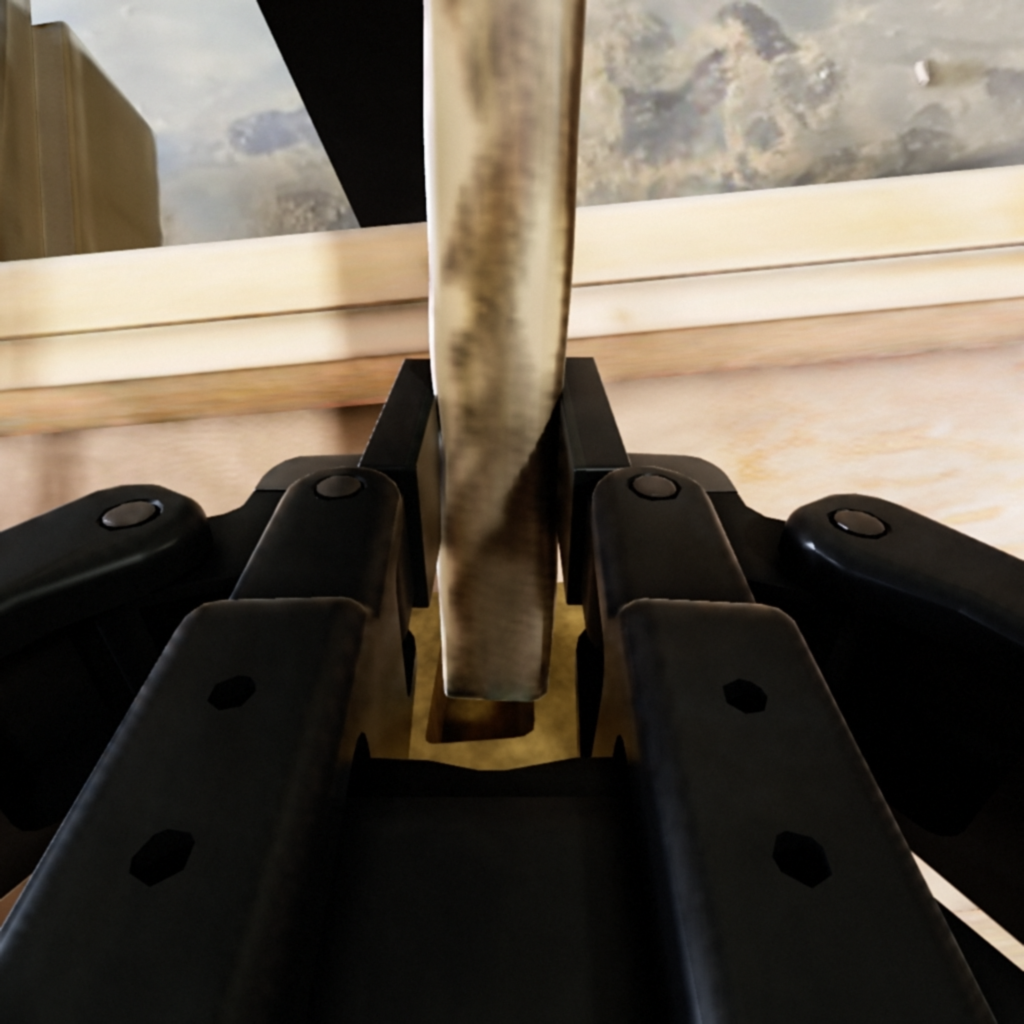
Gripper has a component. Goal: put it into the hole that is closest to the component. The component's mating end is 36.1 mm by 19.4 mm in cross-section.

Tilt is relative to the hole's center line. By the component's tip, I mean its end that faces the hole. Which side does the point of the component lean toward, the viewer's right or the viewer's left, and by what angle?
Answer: The viewer's left, 7°

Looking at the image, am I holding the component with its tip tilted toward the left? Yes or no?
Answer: Yes
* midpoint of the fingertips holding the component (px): (499, 420)

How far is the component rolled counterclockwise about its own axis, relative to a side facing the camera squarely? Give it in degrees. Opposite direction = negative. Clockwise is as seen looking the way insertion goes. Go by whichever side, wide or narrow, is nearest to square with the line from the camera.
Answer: -3
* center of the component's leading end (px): (502, 642)
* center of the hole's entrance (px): (483, 673)
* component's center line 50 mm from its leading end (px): (506, 395)

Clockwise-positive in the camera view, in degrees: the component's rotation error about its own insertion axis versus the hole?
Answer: 3°

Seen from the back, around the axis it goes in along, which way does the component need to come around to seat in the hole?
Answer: Counterclockwise
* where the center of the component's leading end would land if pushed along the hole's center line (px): (507, 683)

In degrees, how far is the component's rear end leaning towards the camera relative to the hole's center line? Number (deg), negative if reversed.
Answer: -1

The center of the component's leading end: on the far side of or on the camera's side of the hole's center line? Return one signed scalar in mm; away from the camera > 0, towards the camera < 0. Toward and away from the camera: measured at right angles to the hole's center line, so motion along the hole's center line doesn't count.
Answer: -4.3
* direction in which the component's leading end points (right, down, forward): [-0.02, 0.92, 0.38]
